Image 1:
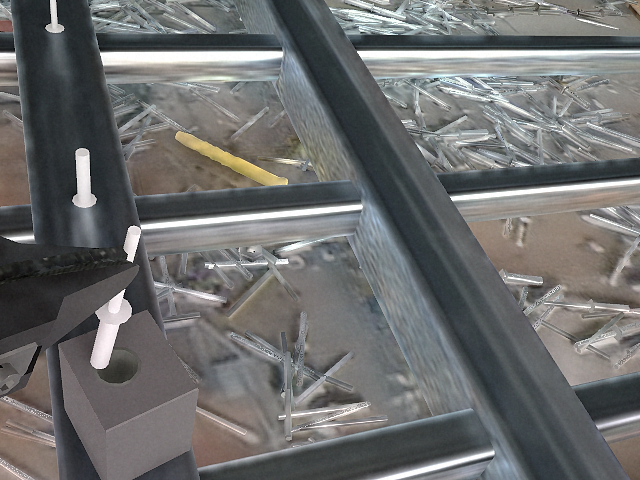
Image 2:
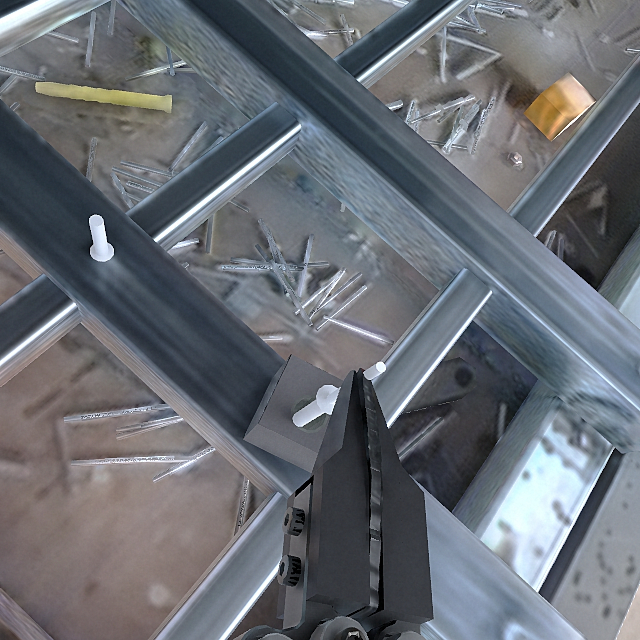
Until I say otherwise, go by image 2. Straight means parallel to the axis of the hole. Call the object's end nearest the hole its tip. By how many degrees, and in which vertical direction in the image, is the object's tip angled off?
4° down

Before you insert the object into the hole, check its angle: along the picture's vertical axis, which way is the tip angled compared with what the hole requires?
Down

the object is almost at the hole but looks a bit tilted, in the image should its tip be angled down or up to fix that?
its tip should be angled up.

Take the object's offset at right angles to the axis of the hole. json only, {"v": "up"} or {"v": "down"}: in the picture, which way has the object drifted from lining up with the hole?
{"v": "down"}

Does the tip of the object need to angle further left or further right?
Further right

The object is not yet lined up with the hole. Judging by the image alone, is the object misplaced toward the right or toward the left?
Toward the left
